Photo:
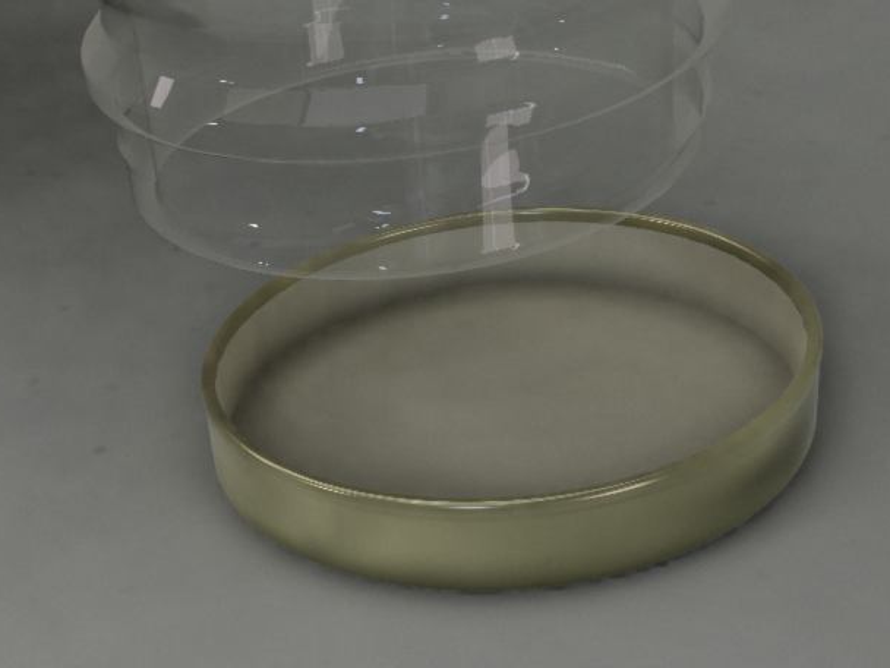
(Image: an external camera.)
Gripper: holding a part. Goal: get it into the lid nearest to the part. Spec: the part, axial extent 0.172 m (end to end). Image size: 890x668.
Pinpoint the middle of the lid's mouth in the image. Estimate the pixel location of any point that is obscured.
[501, 338]
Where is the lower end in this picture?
[410, 156]
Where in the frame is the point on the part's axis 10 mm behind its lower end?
[403, 62]
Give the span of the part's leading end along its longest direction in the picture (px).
572
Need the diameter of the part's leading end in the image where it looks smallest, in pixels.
223
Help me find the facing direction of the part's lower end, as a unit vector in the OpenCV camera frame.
[0.15, 0.78, 0.60]
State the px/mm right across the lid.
9.4
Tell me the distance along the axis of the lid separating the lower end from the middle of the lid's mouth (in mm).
19.9
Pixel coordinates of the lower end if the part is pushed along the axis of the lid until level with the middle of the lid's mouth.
[423, 328]
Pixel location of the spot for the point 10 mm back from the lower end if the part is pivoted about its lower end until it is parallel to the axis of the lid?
[403, 62]
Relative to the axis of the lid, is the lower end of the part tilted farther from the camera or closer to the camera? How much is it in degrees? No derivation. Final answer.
0.6° closer
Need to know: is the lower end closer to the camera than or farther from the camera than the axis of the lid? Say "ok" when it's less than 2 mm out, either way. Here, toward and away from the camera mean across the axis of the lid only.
Farther
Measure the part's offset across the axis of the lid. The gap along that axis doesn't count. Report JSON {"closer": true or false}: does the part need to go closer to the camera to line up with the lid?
{"closer": true}
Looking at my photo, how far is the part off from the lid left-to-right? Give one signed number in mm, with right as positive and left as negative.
-8.4 mm
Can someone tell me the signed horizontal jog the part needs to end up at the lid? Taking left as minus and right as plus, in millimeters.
+8.4 mm
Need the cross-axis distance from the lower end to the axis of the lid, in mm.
9.2
